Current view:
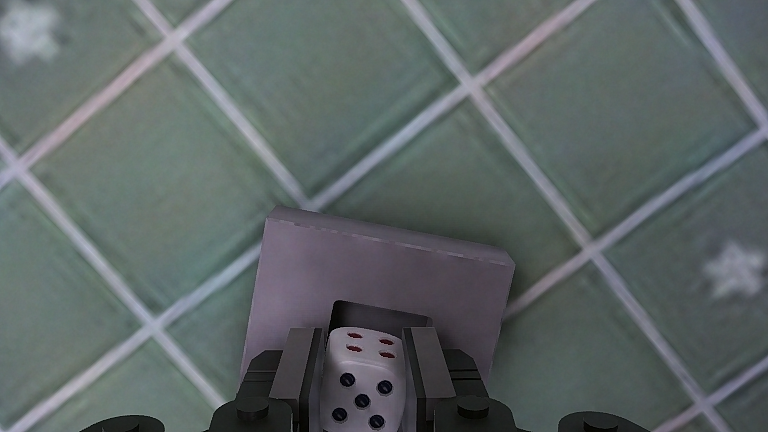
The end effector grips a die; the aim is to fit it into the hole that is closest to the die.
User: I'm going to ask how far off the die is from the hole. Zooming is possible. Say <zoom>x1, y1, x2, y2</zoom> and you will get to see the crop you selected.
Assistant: <zoom>250, 212, 470, 432</zoom>
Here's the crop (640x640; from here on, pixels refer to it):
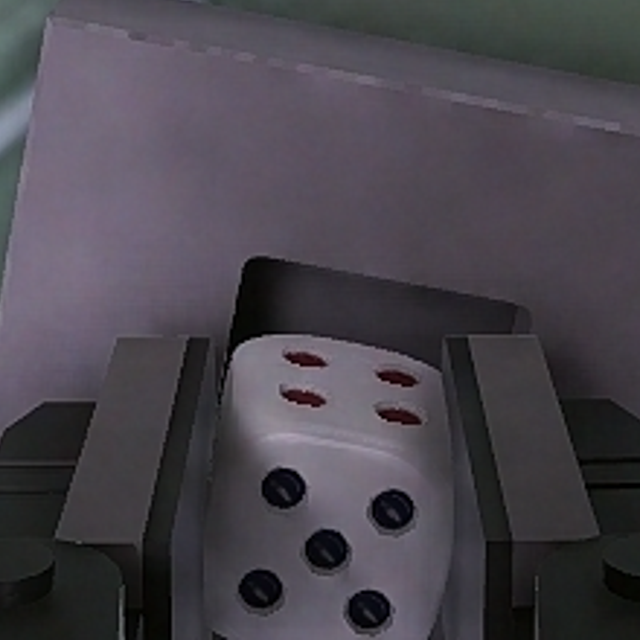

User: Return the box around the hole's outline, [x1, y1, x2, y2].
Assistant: [192, 252, 535, 578]

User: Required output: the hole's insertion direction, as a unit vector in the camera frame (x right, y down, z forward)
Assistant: [0.00, -0.18, 0.98]

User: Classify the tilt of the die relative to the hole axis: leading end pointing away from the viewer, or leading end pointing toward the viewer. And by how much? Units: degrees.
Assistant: Toward, 3 degrees

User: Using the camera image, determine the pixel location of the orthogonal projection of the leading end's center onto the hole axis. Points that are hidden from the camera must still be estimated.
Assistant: (362, 423)

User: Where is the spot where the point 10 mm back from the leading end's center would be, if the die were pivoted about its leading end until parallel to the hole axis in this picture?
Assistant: (324, 496)

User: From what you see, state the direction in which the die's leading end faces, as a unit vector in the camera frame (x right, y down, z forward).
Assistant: [-0.02, -0.23, 0.97]

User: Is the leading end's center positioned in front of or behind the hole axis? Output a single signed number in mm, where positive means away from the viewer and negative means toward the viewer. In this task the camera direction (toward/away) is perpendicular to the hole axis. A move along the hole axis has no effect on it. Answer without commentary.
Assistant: +2

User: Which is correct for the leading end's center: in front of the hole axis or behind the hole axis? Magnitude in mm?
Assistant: Behind, 2 mm

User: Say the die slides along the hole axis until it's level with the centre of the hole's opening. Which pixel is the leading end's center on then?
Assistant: (328, 437)

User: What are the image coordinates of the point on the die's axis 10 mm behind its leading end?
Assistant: (327, 502)

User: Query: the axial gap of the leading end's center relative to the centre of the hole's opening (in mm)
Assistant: 1 mm

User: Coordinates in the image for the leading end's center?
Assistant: (327, 443)

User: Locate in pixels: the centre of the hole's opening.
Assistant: (362, 417)
